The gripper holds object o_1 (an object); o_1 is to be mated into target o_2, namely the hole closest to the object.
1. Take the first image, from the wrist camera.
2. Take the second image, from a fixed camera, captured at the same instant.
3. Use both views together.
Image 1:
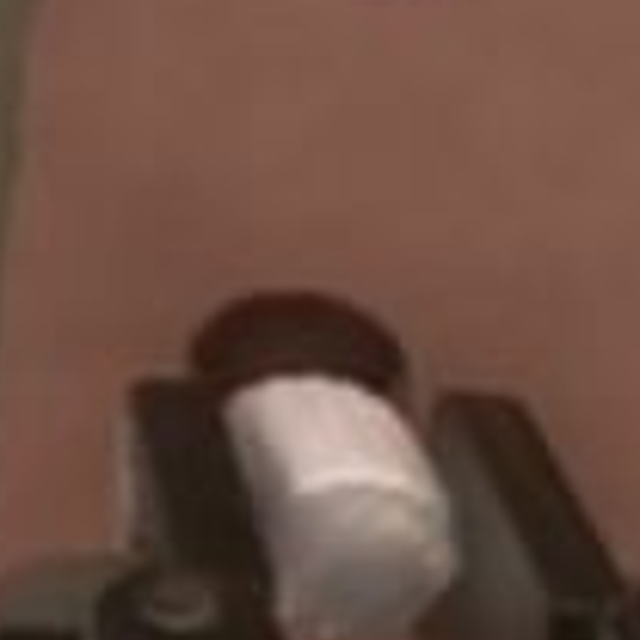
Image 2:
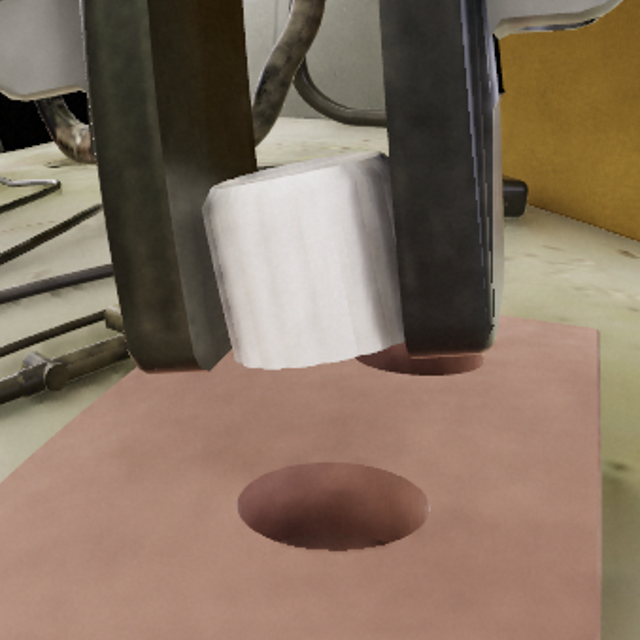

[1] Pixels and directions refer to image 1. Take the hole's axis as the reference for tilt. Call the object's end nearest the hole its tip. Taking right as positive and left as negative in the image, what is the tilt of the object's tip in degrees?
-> -12°

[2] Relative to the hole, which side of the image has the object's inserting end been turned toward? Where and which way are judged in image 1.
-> Left

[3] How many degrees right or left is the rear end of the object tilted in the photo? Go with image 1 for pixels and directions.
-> 12° right.
